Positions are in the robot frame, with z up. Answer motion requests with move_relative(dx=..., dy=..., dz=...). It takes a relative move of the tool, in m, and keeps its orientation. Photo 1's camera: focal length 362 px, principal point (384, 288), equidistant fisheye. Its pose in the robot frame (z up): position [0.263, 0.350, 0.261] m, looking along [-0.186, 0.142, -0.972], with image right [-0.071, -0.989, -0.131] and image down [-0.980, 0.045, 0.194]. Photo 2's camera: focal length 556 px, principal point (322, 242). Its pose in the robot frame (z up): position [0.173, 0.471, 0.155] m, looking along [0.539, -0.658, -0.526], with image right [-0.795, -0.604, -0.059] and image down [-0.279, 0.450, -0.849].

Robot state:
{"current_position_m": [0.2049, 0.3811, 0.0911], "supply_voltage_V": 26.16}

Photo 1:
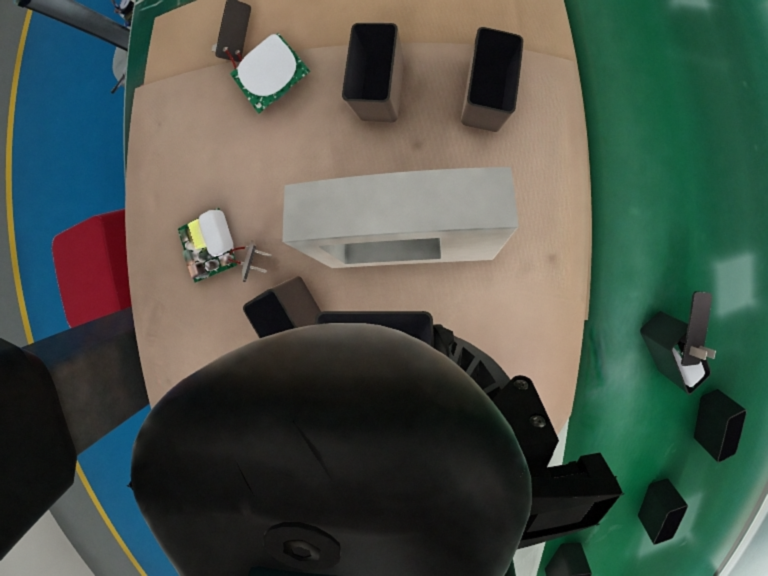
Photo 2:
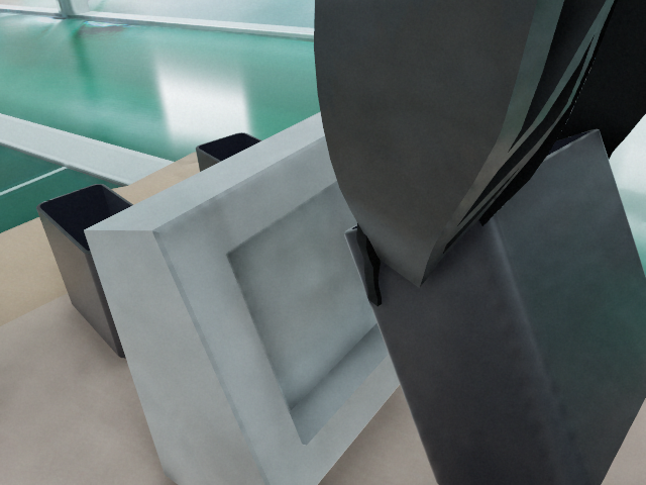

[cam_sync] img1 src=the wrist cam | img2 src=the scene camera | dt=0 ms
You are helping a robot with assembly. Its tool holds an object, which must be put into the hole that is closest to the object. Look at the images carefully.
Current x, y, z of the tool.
[0.2049, 0.3811, 0.0911]
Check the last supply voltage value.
26.16 V
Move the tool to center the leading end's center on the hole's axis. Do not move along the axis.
move_relative(dx=-0.0011, dy=-0.0063, dz=-0.0037)
